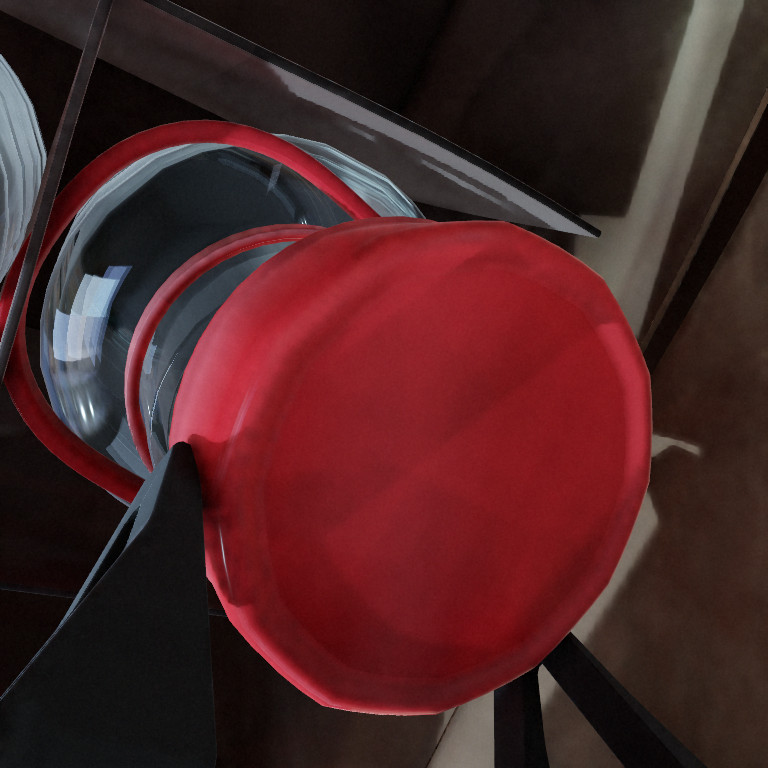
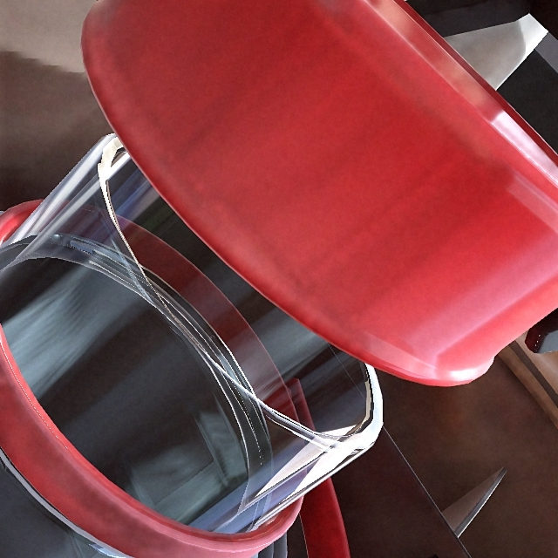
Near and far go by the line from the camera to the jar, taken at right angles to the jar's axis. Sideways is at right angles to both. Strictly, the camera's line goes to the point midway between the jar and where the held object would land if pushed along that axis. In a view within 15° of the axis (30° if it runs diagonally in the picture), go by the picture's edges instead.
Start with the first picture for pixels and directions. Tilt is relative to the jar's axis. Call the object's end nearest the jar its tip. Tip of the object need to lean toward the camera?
Yes
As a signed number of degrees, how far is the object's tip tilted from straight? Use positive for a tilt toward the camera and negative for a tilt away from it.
-5°
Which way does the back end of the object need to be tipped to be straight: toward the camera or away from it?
The back end needs to be tipped away from the camera.
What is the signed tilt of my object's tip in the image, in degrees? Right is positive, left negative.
-9°
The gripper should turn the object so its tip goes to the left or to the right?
So the tip goes to the right.
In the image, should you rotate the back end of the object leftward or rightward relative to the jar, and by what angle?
Leftward, 9°
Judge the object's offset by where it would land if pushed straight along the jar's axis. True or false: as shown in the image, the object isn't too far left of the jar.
True
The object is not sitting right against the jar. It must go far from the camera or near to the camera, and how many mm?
Far from the camera, by 3 mm.
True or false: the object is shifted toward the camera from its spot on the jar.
True
